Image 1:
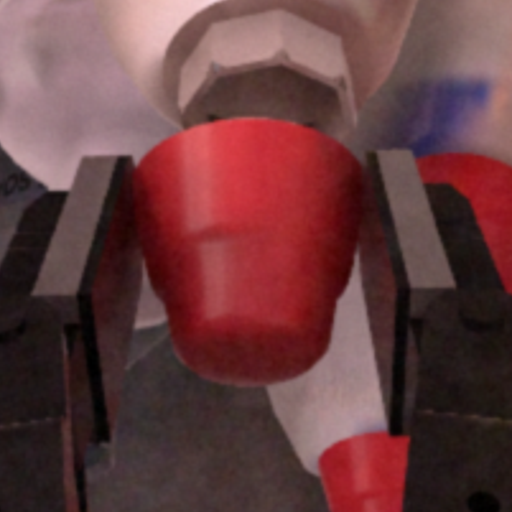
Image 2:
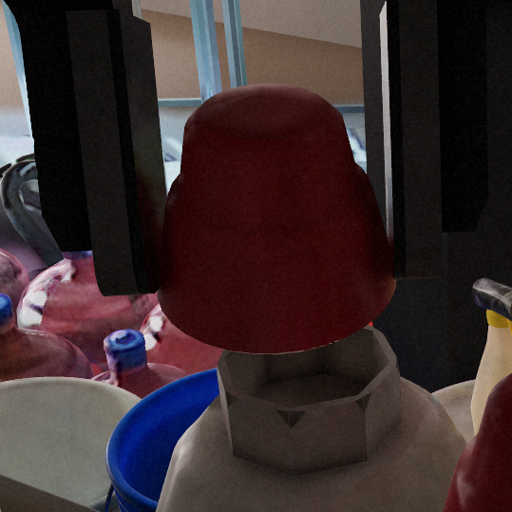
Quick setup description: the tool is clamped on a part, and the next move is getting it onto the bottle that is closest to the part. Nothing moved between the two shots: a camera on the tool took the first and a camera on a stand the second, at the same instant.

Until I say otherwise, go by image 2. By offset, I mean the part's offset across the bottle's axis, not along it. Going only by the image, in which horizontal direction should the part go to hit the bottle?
Rightward
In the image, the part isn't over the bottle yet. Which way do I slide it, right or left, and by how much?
Right, 3.3 mm
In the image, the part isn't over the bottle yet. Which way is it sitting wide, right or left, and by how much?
Left, 3.3 mm
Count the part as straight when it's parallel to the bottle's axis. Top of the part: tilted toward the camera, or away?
Toward
